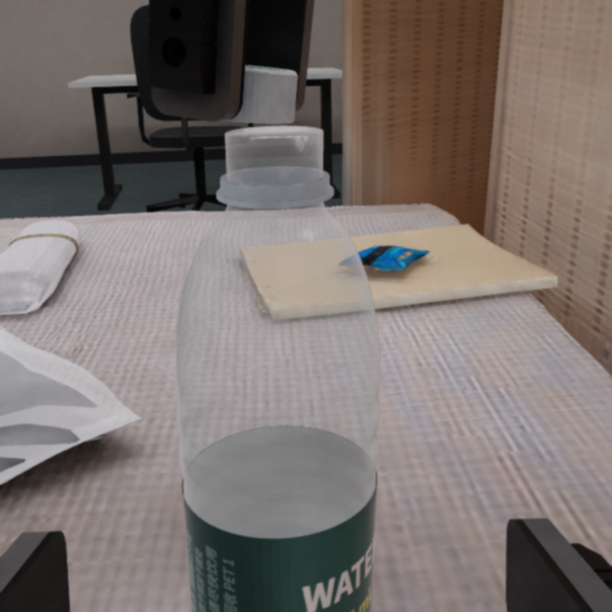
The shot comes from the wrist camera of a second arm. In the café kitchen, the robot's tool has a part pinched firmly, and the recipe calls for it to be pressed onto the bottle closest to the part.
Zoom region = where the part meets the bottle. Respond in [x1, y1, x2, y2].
[70, 0, 390, 320]
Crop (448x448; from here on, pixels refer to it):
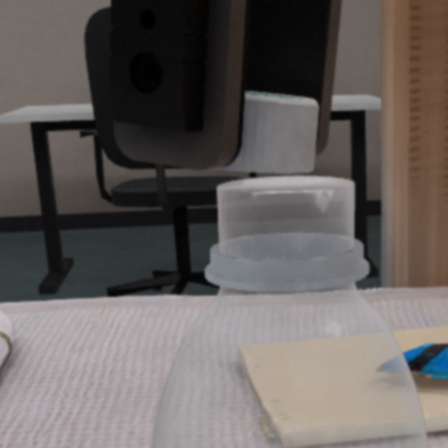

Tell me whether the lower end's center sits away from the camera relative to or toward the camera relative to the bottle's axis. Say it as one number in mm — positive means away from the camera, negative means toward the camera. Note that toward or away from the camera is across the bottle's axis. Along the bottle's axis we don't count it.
4.1

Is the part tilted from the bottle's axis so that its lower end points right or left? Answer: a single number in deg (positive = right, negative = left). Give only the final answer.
-7

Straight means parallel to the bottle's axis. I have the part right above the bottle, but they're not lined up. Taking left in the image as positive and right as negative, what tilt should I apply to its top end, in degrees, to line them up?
7°
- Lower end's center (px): (232, 163)
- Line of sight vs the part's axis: 85°
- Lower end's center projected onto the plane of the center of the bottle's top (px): (234, 183)
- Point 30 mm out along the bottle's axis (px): (278, 12)
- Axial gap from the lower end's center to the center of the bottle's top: 3.8 mm
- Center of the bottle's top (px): (285, 184)
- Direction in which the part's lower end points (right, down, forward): [-0.09, 0.94, 0.33]
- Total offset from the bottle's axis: 10.6 mm
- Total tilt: 7°
